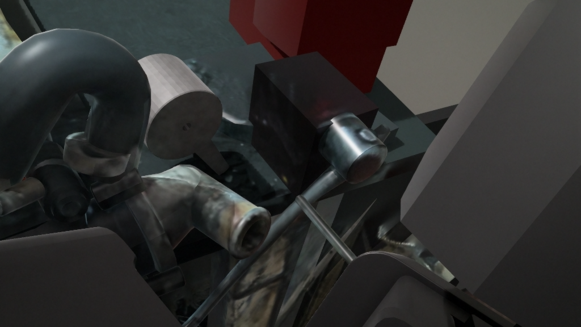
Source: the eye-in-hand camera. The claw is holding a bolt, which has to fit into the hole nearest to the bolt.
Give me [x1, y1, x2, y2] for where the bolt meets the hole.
[140, 50, 400, 310]
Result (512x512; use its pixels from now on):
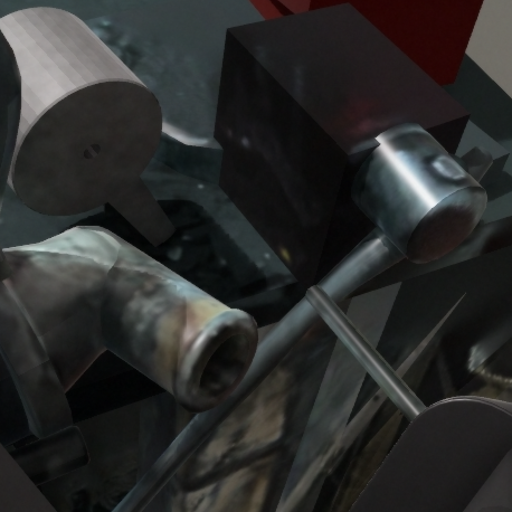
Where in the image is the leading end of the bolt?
[312, 291]
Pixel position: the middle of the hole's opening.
[92, 151]
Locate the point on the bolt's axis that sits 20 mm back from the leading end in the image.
[361, 348]
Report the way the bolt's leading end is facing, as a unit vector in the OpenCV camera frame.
[-0.50, -0.54, 0.67]
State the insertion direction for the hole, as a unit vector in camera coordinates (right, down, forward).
[-0.62, -0.63, 0.47]
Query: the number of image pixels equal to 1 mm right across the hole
3.7
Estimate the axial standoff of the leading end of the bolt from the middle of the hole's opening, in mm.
80
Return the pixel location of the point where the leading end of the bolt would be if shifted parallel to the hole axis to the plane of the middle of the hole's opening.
[125, 95]
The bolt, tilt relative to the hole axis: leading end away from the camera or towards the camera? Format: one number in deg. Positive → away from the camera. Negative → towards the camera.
14
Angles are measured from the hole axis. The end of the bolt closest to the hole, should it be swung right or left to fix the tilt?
It should be swung left.
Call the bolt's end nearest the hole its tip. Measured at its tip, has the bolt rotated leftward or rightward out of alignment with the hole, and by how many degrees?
Rightward, 3°
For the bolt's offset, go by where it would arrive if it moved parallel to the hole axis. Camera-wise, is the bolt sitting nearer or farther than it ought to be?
nearer
